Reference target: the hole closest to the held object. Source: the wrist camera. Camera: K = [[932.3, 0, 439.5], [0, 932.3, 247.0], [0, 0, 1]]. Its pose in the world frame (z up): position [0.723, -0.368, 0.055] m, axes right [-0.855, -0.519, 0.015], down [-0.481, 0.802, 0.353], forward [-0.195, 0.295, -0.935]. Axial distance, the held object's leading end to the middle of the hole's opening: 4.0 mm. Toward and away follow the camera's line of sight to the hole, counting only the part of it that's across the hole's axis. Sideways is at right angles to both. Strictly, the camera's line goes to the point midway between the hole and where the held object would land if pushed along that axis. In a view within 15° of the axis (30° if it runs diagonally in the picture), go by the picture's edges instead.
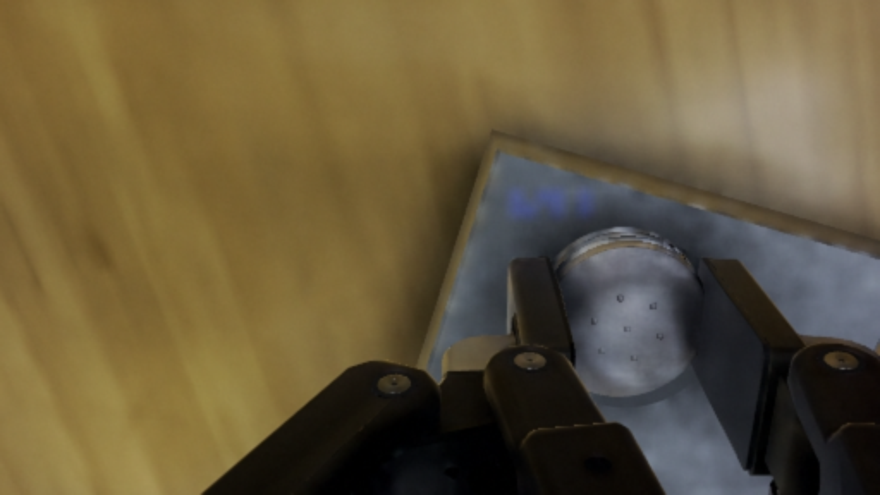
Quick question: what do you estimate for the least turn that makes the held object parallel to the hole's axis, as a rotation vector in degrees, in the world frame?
[1, 0, 0]

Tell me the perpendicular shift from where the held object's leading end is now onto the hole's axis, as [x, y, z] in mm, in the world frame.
[-6.9, 3.4, 0.0]

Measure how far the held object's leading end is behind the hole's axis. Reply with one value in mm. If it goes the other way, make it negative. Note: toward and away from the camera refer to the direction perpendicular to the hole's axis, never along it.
-7.6

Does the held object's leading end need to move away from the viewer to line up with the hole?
Yes

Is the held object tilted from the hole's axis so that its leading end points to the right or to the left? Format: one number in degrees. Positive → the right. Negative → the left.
1
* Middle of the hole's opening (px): (632, 325)
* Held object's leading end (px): (617, 303)
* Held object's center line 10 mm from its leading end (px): (627, 327)
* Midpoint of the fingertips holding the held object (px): (620, 301)
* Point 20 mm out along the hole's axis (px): (656, 375)
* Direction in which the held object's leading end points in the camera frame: [0.00, -0.36, 0.93]
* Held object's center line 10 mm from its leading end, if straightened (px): (628, 326)
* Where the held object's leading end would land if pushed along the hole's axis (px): (613, 295)
